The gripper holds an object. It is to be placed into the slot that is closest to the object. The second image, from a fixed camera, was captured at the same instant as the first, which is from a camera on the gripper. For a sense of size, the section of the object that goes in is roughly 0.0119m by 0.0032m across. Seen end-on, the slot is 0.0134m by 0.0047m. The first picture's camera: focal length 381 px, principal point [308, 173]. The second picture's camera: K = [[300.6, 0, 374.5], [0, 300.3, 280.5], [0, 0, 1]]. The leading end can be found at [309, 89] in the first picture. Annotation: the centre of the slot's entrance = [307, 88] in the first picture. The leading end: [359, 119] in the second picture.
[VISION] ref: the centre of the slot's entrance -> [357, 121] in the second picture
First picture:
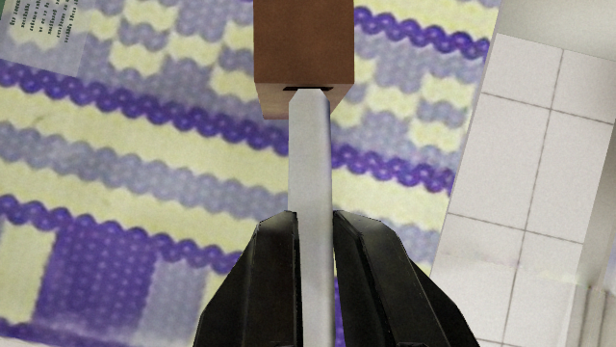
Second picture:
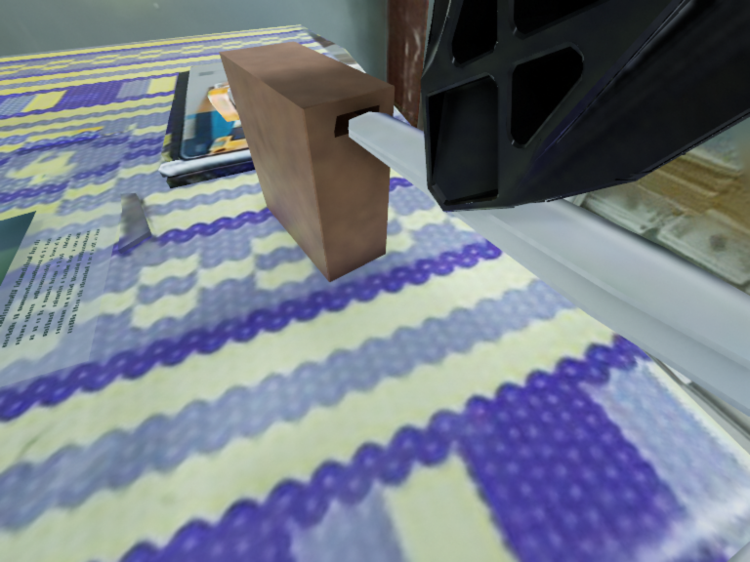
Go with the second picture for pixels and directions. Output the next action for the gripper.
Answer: Roll the object 6° clockwise, as seen from its back end. Then guide it straight in.
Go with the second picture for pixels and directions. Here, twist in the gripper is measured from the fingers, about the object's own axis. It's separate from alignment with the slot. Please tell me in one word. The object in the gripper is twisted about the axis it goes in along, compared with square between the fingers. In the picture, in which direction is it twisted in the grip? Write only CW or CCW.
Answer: CCW
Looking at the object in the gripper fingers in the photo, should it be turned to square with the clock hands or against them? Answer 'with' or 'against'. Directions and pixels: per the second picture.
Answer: with
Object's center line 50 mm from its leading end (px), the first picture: [310, 278]
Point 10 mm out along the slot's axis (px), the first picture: [308, 126]
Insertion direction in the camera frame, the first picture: [-0.01, -1.00, 0.02]
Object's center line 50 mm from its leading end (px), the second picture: [536, 226]
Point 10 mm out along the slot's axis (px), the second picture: [381, 135]
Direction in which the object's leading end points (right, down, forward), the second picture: [-0.59, -0.62, 0.52]
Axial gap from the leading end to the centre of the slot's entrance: 0.2 mm
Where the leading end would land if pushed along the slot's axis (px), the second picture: [358, 119]
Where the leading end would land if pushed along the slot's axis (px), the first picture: [309, 88]
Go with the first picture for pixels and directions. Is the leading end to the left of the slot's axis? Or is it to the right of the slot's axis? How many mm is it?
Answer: Right, 0.4 mm
